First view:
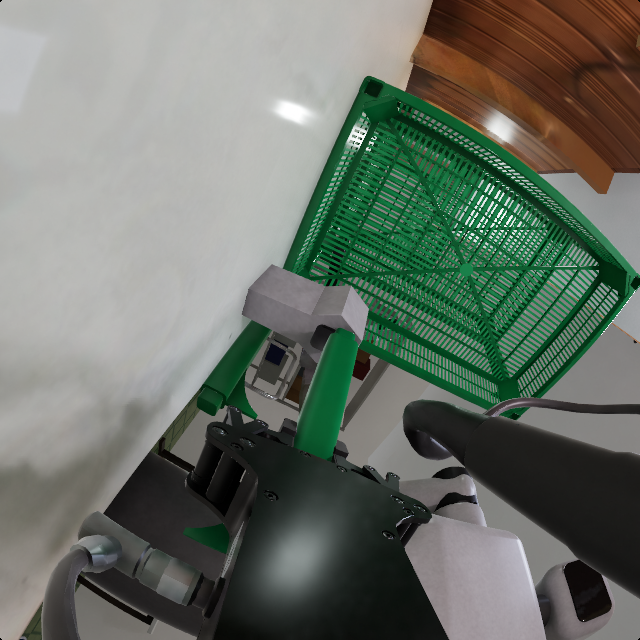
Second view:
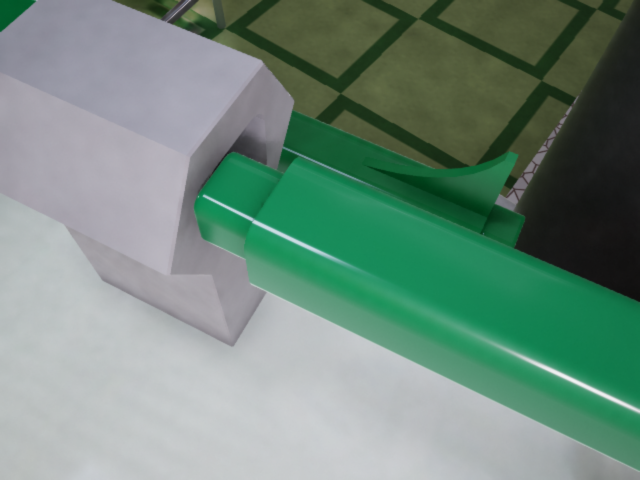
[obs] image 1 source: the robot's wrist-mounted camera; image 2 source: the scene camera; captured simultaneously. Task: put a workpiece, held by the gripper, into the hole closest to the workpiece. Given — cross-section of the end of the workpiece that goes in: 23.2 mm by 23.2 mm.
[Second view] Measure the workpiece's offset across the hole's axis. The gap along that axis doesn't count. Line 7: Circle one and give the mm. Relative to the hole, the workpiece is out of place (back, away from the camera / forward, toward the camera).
Forward, toward the camera, 14 mm
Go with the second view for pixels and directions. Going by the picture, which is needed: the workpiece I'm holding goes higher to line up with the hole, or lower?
higher
